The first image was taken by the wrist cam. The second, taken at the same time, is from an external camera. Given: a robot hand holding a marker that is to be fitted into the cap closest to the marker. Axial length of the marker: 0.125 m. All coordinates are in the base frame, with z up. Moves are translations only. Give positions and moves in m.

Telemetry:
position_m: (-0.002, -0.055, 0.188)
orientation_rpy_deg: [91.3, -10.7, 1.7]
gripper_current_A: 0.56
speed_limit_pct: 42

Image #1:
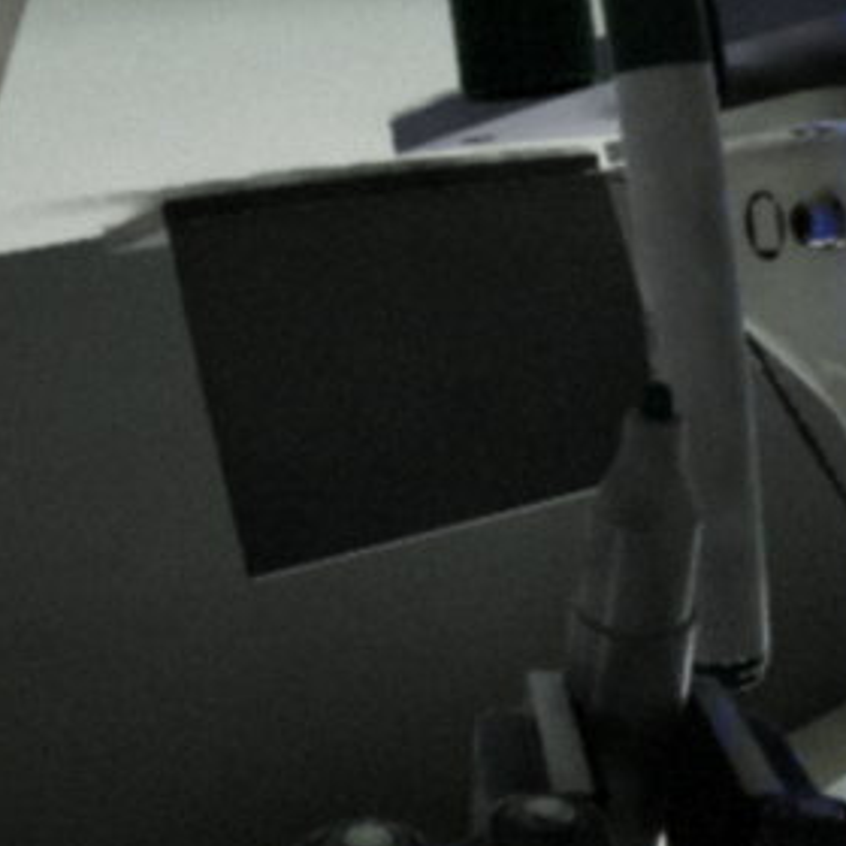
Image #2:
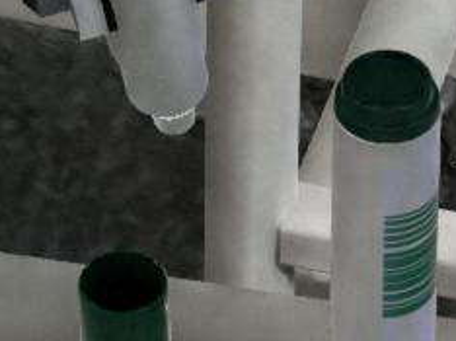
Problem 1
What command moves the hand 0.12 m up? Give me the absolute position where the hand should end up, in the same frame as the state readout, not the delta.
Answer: (-0.002, -0.055, 0.308)
